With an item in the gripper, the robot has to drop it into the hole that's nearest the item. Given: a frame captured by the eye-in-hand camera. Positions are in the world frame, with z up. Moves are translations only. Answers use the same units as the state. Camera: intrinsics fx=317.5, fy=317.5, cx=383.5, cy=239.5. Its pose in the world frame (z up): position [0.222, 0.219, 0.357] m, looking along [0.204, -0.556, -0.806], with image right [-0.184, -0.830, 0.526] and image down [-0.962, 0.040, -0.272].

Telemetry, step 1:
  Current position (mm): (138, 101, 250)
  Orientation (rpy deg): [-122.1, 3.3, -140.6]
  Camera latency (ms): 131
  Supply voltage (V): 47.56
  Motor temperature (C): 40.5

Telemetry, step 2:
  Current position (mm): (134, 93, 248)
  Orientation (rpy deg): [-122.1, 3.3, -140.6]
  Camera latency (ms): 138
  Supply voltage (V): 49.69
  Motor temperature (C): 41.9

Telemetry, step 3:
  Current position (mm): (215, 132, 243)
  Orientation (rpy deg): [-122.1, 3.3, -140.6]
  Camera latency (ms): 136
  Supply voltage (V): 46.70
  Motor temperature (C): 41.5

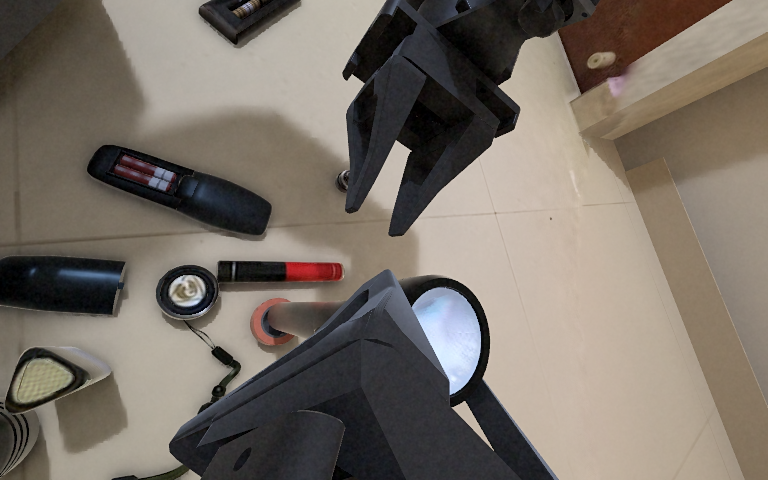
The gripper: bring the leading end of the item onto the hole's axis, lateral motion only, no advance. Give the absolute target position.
(211, 135, 243)
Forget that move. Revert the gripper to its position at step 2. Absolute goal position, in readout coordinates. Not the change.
(134, 93, 248)
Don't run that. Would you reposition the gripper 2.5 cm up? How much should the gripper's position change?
(0, 0, 25)
